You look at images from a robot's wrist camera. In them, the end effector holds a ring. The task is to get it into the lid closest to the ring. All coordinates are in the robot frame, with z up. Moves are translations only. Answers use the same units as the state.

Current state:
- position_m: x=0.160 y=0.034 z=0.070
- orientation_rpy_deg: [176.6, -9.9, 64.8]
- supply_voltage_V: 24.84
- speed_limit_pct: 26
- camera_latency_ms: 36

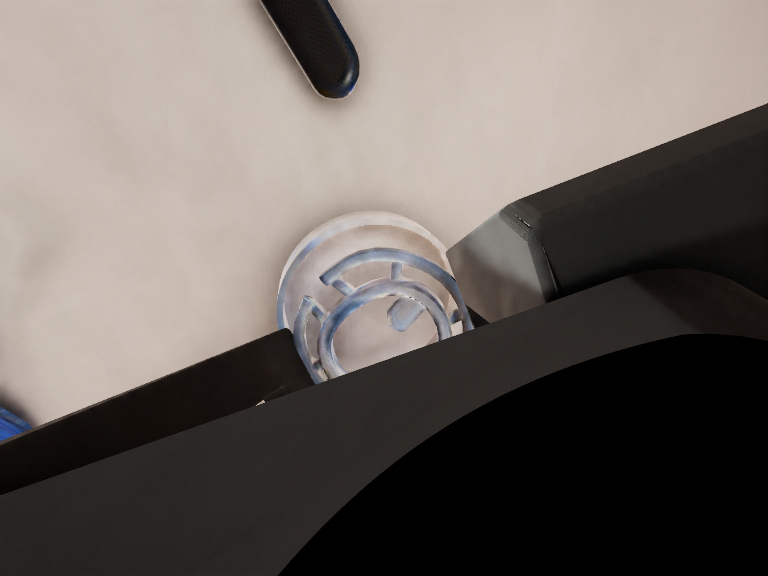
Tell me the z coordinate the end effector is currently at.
0.070 m
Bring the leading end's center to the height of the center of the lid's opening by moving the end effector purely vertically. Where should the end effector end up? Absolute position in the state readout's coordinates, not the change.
x=0.160 y=0.034 z=0.053
